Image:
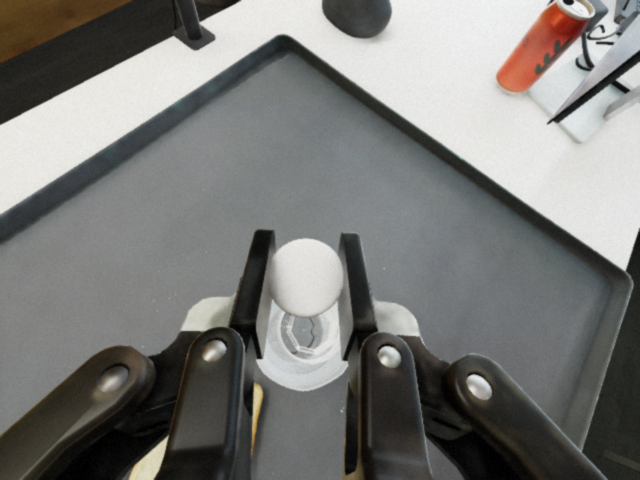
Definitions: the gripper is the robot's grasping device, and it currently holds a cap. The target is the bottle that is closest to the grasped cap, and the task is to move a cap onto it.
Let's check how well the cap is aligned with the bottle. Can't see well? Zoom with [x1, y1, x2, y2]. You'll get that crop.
[190, 160, 420, 390]
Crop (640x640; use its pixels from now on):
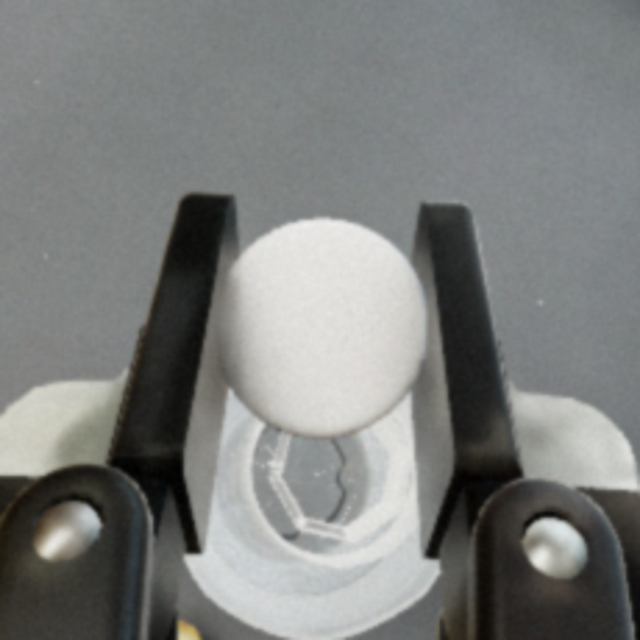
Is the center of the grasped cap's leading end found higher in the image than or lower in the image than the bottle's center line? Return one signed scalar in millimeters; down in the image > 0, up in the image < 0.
-16.4
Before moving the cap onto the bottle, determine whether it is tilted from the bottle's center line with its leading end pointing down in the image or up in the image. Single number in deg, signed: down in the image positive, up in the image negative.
-7.0
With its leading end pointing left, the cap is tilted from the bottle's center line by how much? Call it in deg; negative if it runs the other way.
-3.4
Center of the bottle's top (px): (343, 464)
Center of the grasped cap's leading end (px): (321, 334)
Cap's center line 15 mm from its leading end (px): (322, 324)
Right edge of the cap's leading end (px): (420, 336)
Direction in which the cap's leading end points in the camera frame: [-0.07, 0.23, 0.97]
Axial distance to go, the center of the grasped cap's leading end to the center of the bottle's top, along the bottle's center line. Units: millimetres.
Can't tell exactly from nearly end-on: roughly 11 to 23 mm. A look from the side would help.
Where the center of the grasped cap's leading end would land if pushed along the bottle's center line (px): (314, 352)
